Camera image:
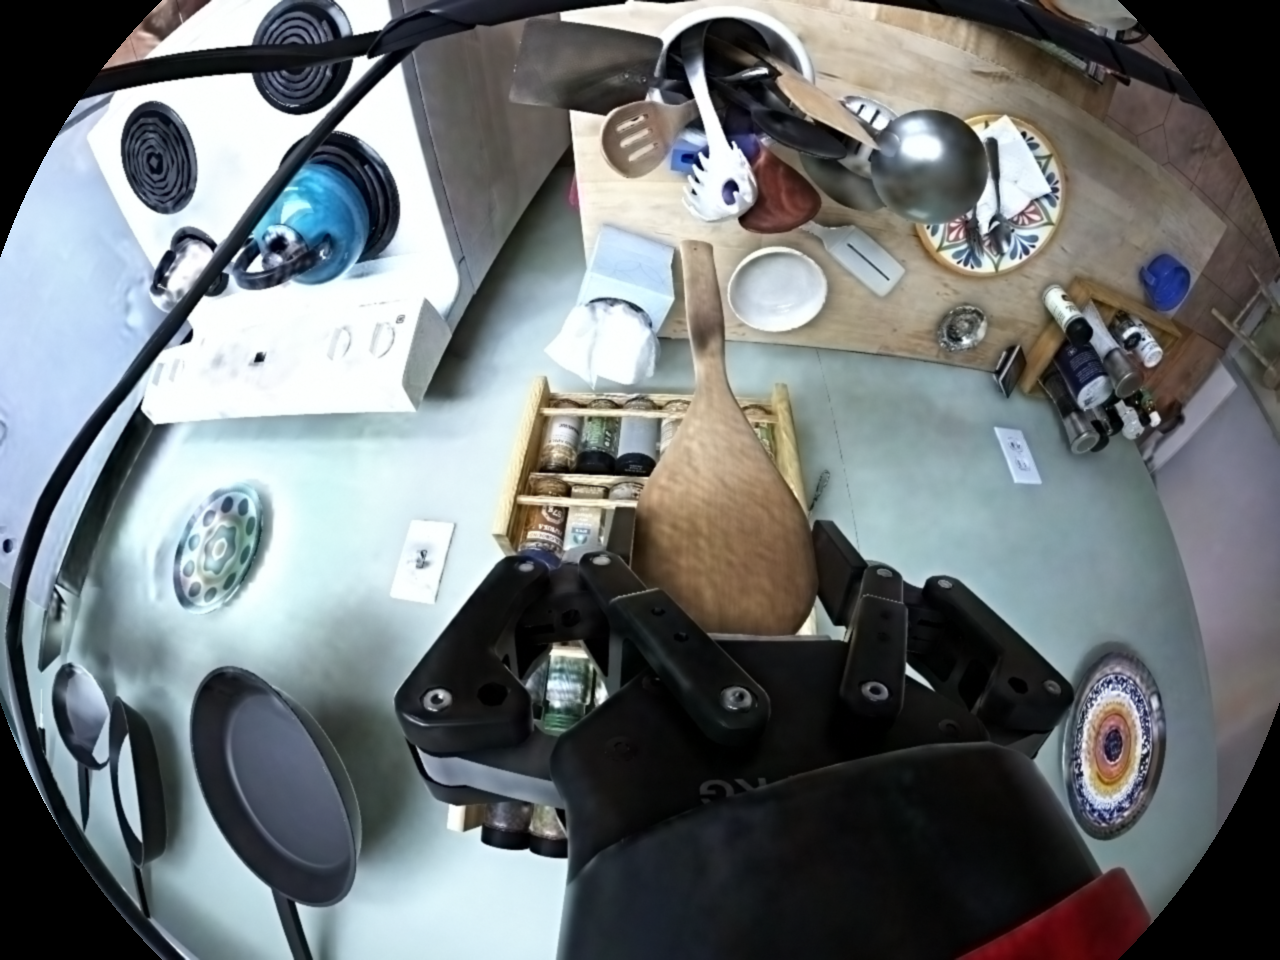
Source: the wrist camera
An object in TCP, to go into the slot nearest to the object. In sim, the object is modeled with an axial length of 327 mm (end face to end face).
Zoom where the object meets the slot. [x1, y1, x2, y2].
[570, 140, 780, 350]
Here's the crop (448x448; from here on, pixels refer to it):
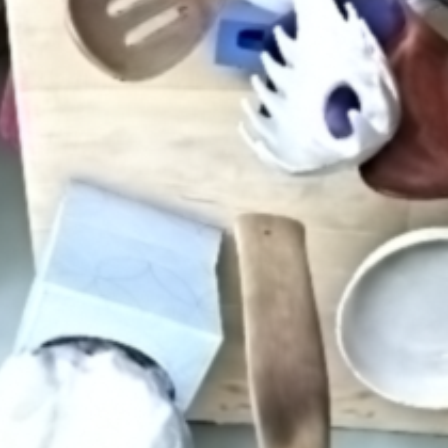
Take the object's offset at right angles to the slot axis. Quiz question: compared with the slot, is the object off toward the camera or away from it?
Away from it
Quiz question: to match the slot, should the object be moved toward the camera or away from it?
Toward it
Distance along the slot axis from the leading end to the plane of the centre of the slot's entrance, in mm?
Can't tell exactly from this far: probably 208 to 270 mm. A closer look would help.
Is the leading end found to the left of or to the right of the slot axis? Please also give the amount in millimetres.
left, 4 mm
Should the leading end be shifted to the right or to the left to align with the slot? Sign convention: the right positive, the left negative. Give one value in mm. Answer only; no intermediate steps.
4
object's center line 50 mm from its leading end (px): (274, 271)
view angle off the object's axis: 20°
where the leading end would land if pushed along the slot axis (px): (259, 45)
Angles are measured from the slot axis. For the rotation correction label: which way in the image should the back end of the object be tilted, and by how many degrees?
Left, 2°
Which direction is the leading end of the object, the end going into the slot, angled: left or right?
left
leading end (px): (268, 222)
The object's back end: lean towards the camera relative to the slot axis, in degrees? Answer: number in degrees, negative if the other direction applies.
8
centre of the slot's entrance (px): (265, 41)
